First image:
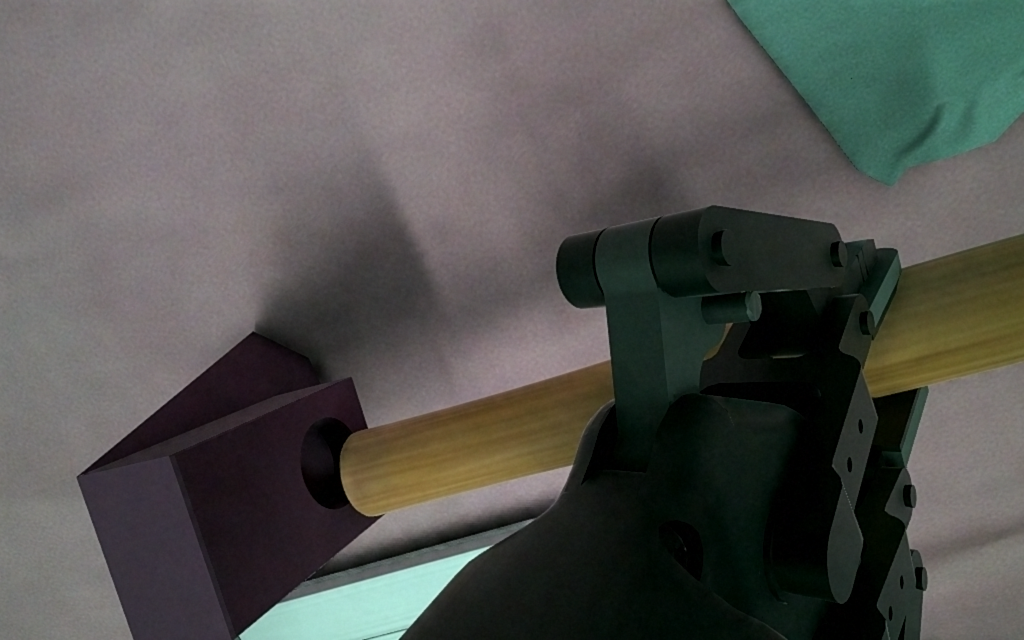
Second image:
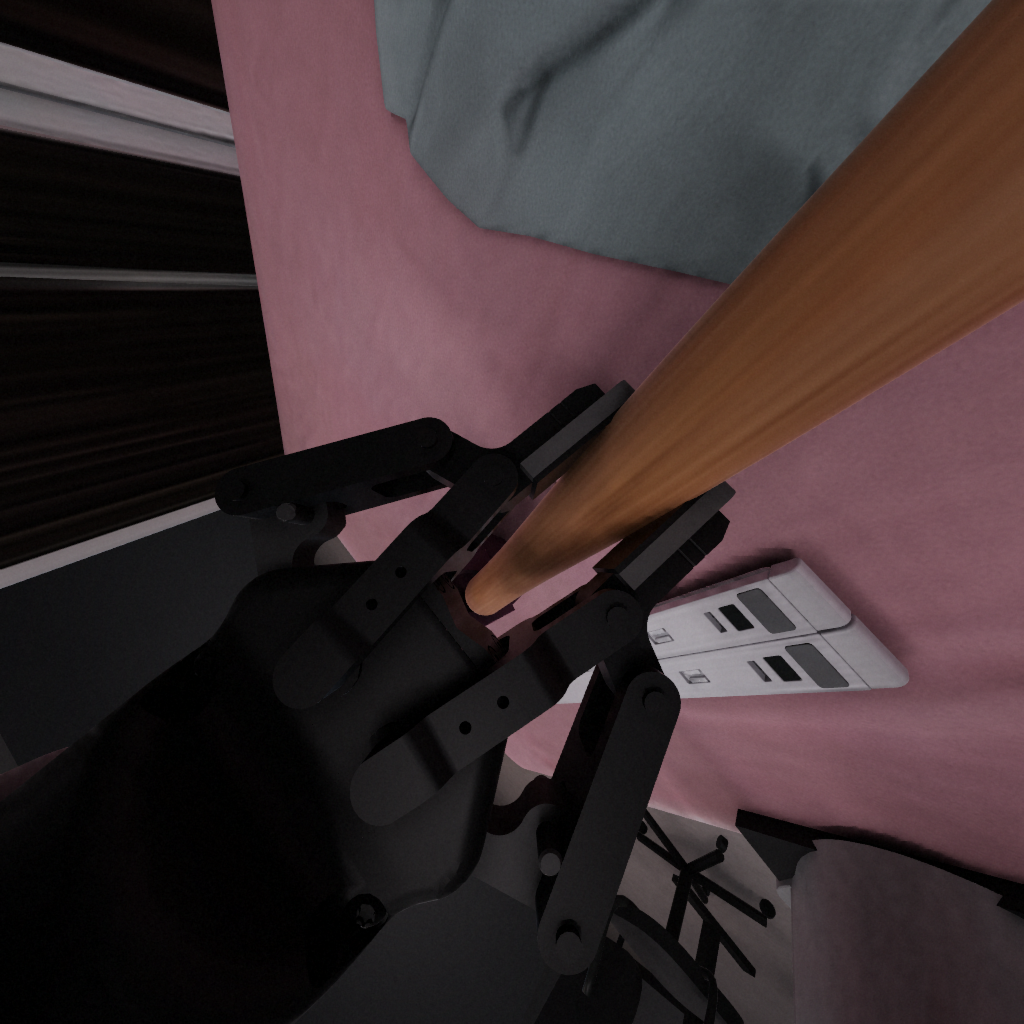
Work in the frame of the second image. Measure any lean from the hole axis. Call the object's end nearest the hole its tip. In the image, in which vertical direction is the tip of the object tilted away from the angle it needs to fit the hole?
Down
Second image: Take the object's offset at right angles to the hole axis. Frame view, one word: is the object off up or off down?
down
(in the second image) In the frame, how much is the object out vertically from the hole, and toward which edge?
3 mm, toward the bottom edge
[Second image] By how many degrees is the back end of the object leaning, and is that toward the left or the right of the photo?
5°, toward the right.
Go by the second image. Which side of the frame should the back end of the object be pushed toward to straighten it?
Left
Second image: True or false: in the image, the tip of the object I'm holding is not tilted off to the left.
False
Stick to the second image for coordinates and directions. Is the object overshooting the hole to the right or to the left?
right
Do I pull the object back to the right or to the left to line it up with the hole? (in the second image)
left
